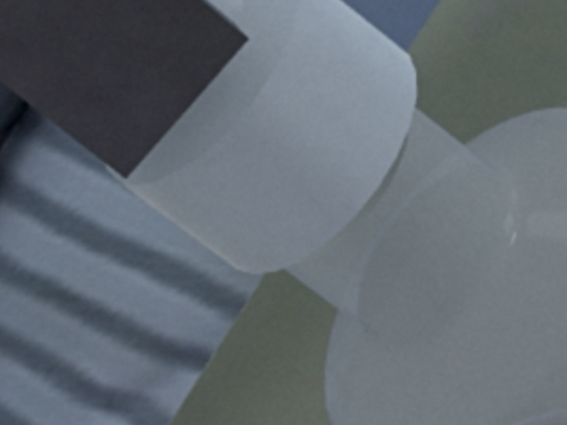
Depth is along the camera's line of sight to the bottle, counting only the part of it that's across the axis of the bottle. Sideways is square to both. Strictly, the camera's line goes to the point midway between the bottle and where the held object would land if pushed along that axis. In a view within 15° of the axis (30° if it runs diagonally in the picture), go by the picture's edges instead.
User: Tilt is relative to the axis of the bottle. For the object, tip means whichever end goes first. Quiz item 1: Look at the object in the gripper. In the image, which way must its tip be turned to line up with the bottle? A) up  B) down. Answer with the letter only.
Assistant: A

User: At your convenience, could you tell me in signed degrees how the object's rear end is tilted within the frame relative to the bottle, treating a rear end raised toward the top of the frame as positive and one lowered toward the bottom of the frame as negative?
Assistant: +2.1°
